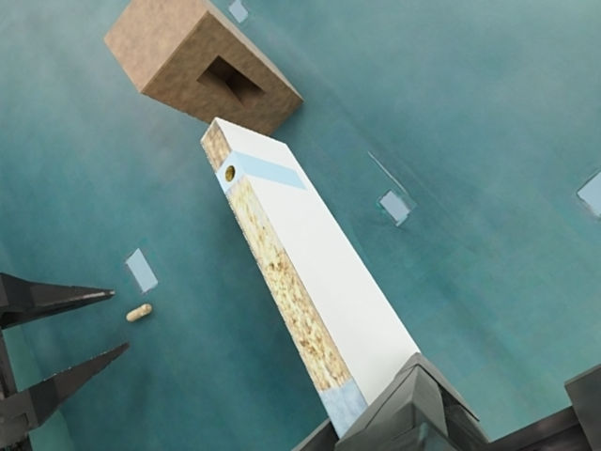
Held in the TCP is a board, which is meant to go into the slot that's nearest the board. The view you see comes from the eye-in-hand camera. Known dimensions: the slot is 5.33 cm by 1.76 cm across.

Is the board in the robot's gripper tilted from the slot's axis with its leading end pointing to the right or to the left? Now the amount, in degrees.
5° right

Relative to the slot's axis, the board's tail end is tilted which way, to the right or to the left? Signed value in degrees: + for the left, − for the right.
+5

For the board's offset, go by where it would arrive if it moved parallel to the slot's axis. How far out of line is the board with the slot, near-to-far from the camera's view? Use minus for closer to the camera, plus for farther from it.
+7.0 mm

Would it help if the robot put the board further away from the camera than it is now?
No

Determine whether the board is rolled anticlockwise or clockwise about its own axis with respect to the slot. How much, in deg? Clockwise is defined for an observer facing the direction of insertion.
12° anticlockwise

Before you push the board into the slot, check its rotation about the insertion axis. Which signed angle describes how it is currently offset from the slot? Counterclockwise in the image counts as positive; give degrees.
+12°

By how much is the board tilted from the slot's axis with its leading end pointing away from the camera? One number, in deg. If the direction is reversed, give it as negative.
+16

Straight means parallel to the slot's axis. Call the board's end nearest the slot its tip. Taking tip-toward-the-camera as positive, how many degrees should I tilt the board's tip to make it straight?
16 degrees

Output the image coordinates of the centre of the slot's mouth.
(235, 87)

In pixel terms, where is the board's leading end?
(246, 142)

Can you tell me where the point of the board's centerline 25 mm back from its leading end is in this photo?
(262, 172)

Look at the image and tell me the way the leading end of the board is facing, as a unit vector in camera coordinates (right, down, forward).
[-0.44, -0.75, 0.49]

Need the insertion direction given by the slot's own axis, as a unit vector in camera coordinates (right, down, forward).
[-0.58, -0.78, 0.24]

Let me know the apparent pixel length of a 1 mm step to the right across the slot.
1.7

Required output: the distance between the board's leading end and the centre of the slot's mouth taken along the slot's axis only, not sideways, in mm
28.4

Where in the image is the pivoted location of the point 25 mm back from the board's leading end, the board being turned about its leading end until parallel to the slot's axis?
(270, 175)

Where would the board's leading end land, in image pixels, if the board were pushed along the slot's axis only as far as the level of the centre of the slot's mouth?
(220, 108)
